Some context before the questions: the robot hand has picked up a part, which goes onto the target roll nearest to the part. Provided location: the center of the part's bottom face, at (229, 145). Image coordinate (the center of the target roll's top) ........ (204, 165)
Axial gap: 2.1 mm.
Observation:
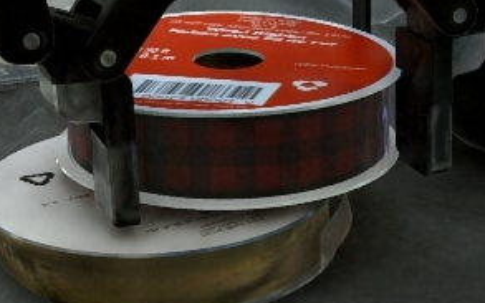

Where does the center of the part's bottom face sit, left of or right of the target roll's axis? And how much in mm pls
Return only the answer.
7.3 mm right
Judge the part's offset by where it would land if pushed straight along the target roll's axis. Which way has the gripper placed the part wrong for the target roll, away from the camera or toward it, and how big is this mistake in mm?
Away from the camera, 9.9 mm.
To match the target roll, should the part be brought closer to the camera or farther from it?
Closer
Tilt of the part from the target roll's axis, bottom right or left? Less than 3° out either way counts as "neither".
neither
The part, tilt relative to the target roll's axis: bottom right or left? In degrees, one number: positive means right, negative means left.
-1.1
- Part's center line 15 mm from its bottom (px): (228, 95)
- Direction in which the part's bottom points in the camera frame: [-0.01, 0.91, 0.41]
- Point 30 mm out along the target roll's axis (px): (199, 64)
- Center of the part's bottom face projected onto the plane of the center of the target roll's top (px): (229, 152)
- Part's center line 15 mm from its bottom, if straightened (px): (227, 96)
